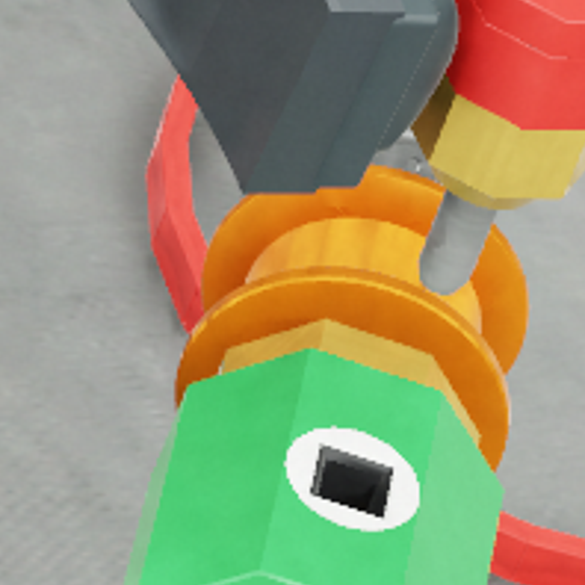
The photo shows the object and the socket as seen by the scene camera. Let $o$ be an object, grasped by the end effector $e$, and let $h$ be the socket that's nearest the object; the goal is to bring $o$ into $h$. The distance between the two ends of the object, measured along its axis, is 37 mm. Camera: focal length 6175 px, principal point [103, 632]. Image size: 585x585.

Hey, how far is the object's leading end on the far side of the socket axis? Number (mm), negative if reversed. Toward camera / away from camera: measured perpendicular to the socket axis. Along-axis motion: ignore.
0.8

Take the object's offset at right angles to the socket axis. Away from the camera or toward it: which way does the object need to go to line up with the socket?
toward

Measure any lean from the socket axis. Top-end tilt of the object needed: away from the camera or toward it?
The top end needs tilting 3.5° toward the camera.

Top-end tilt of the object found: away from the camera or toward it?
The top end is tilted 3.5° away from the camera.
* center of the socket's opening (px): [352, 479]
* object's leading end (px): [437, 284]
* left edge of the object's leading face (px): [414, 274]
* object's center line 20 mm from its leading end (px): [506, 114]
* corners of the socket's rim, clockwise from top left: [324, 443], [391, 467], [381, 514], [313, 491]
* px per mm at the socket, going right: 10.8
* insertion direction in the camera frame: [-0.28, 0.66, 0.70]
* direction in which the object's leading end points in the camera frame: [-0.27, 0.71, 0.65]
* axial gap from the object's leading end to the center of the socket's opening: 24.9 mm
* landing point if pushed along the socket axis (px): [353, 472]
